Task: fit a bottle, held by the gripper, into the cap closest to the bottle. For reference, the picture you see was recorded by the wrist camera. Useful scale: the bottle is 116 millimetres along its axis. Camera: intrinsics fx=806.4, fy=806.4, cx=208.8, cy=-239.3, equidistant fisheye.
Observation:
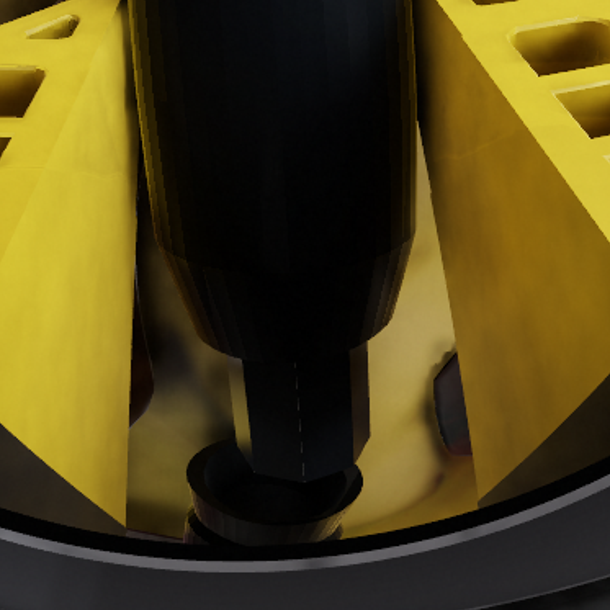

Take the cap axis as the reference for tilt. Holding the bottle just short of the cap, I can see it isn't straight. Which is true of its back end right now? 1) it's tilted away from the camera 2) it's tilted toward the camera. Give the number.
2
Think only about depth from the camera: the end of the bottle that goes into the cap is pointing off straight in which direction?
Away from the camera
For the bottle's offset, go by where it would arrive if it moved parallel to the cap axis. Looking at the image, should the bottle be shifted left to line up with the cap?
Yes
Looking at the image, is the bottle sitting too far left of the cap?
No
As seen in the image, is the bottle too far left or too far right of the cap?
Too far right
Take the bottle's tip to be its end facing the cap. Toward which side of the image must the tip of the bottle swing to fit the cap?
Left
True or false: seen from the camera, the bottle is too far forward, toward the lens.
True
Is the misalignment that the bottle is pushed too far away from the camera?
No
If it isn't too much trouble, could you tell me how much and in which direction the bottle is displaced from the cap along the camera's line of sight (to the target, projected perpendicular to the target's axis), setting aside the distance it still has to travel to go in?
1.7 mm toward the camera
